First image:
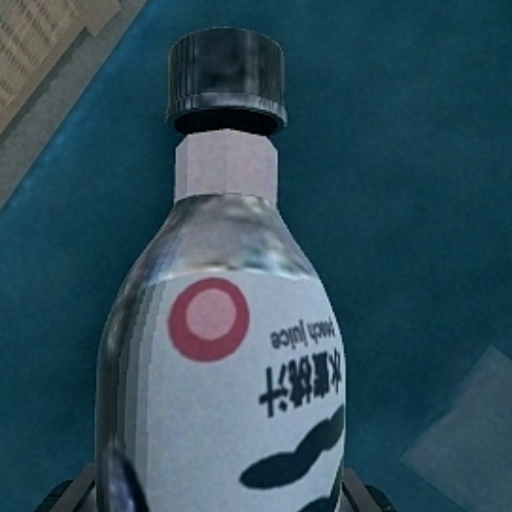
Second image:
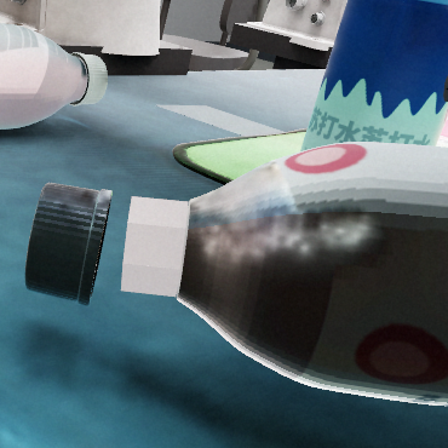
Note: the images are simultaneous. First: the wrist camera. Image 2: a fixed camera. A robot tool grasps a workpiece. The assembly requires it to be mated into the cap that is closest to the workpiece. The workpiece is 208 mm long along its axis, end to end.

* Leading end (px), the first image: (226, 149)
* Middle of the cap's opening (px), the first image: (225, 126)
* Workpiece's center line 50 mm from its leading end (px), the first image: (223, 330)
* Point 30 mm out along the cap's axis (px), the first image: (225, 235)
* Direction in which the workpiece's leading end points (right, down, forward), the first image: [0.02, -1.00, -0.03]
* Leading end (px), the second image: (126, 244)
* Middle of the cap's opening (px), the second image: (100, 249)
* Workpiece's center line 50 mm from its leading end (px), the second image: (307, 263)
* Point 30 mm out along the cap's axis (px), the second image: (204, 269)
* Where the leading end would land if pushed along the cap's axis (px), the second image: (102, 239)
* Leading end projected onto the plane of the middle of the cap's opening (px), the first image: (227, 123)

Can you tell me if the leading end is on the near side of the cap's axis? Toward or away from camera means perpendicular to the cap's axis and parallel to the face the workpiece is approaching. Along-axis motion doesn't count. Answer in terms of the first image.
Yes

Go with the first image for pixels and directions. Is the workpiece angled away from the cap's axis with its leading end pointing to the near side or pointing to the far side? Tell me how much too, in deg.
Far side, 5 degrees

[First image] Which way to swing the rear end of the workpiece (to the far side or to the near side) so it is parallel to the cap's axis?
Far side

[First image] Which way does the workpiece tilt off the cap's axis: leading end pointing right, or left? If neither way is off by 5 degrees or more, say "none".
none

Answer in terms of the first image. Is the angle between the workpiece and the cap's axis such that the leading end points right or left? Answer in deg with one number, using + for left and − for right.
-1

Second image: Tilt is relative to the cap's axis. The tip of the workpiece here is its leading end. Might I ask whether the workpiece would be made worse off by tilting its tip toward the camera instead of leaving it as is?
No

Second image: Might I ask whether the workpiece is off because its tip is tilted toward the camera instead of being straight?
No
